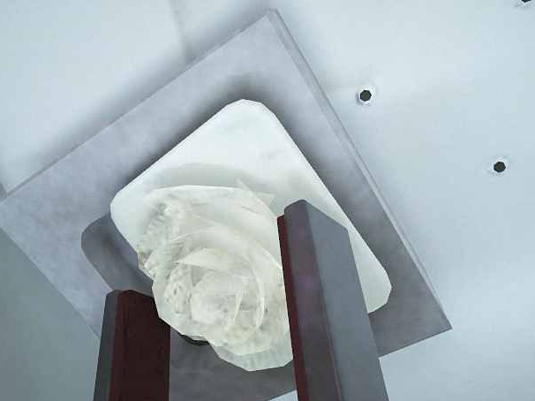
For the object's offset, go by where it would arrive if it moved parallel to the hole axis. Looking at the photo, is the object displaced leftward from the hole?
No

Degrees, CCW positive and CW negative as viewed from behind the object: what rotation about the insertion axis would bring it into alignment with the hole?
-4°

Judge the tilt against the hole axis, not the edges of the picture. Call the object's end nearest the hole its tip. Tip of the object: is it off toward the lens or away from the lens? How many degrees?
Toward the lens, 9°

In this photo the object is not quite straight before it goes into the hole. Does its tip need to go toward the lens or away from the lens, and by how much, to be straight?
Away from the lens, 9°

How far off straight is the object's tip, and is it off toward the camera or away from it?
9°, toward the camera

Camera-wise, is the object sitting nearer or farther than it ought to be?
nearer

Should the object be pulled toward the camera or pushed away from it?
pushed

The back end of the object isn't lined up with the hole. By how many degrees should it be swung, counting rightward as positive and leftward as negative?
+10°
